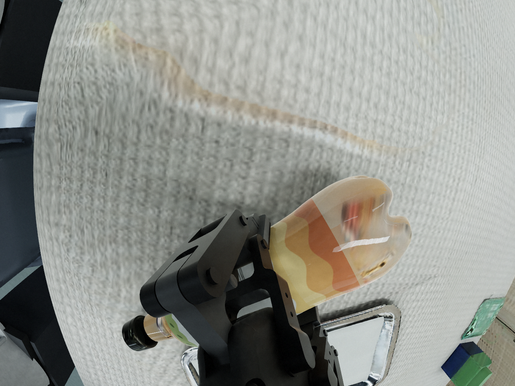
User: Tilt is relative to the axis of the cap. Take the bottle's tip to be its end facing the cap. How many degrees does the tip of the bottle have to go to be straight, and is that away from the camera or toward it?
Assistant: 6°, toward the camera
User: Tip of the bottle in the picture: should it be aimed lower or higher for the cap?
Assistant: lower
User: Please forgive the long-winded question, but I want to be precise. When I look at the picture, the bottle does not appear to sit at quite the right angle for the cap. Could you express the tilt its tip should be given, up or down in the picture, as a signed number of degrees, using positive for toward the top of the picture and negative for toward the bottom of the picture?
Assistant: -2°
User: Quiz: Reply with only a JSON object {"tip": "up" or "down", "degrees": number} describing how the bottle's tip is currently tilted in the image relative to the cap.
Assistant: {"tip": "up", "degrees": 2}
